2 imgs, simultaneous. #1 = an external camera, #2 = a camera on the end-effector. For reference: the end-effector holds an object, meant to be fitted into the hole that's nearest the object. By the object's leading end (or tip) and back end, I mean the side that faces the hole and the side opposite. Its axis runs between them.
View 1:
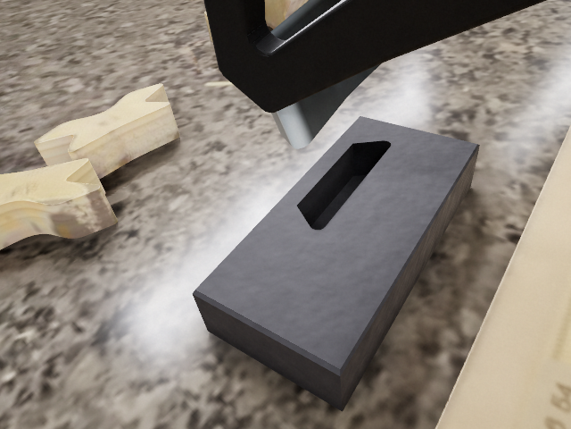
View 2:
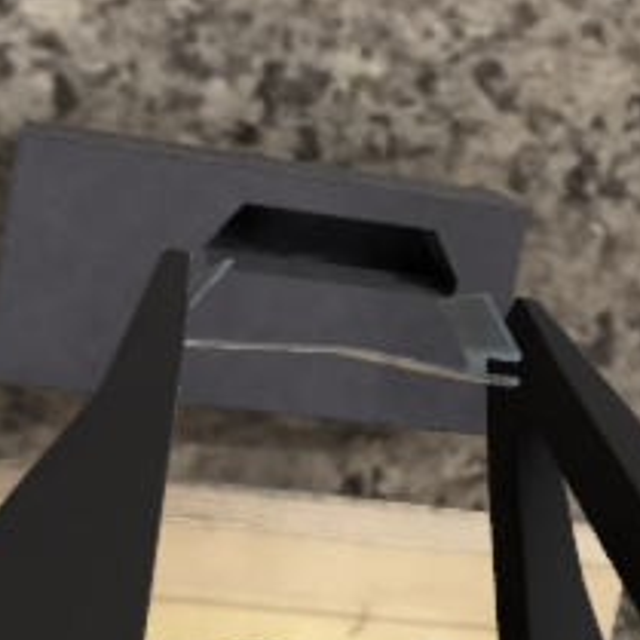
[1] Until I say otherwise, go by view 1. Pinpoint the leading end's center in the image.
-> (336, 95)
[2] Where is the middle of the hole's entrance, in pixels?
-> (343, 177)
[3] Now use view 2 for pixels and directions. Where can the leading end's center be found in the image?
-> (323, 321)
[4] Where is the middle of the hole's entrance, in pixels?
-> (335, 249)
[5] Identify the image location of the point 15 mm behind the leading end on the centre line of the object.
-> (344, 321)
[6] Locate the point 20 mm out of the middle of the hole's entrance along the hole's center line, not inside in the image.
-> (360, 280)
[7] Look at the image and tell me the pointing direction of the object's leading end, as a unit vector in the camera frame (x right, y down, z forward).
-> [-0.18, 0.22, 0.96]
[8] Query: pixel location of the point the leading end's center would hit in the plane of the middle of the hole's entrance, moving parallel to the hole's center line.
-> (287, 262)
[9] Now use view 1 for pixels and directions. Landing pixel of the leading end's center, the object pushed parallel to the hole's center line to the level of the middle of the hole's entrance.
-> (340, 196)
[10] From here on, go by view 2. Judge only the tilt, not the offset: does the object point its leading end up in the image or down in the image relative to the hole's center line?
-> Down
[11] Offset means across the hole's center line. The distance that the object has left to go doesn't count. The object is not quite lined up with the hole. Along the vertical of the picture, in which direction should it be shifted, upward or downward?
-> Upward
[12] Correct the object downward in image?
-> No
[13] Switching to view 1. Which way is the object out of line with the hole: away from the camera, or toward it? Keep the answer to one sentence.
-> It is out of line toward the camera.
